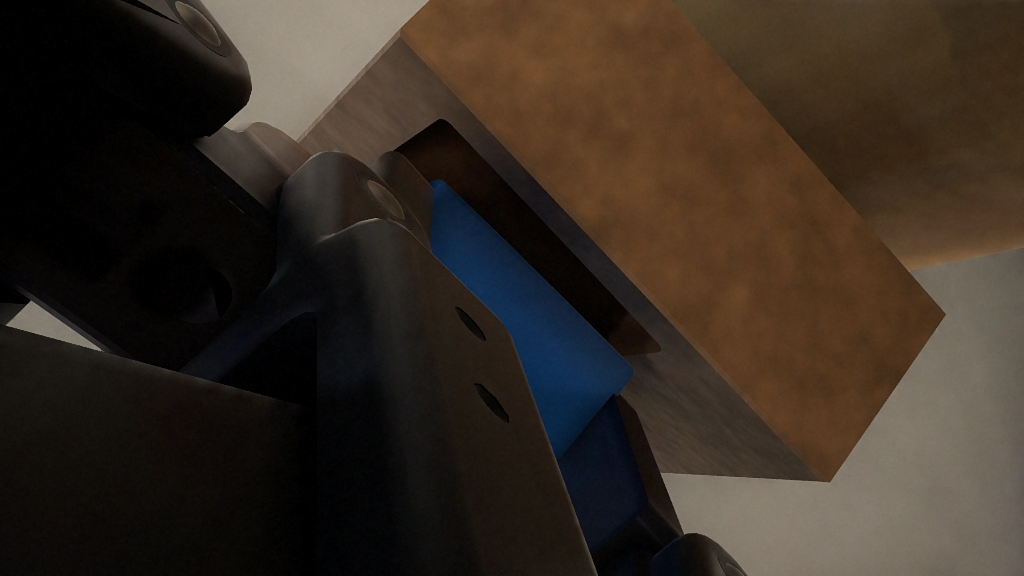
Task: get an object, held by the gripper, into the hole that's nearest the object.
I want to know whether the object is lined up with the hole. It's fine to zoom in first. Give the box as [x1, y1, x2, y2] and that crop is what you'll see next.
[270, 10, 780, 520]
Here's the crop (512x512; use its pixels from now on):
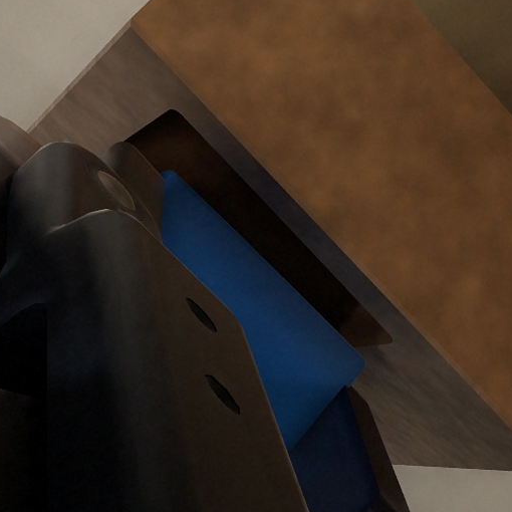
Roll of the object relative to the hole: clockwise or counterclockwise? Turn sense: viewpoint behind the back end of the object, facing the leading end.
Counterclockwise
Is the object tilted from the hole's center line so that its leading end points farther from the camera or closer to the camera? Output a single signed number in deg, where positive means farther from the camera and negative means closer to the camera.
3
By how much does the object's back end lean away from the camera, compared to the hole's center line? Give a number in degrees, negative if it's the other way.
-3
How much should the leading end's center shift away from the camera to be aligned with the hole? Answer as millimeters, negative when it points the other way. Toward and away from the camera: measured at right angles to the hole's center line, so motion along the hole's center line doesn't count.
-4.1
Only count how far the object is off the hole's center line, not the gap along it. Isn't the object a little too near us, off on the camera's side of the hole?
No
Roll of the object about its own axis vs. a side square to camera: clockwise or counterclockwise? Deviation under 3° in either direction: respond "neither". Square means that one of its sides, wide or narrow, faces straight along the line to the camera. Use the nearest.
Clockwise
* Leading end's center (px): (247, 277)
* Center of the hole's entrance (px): (251, 240)
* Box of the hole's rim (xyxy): [116, 104, 398, 352]
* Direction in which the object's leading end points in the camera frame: [0.61, -0.68, 0.41]
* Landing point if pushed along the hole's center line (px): (258, 264)
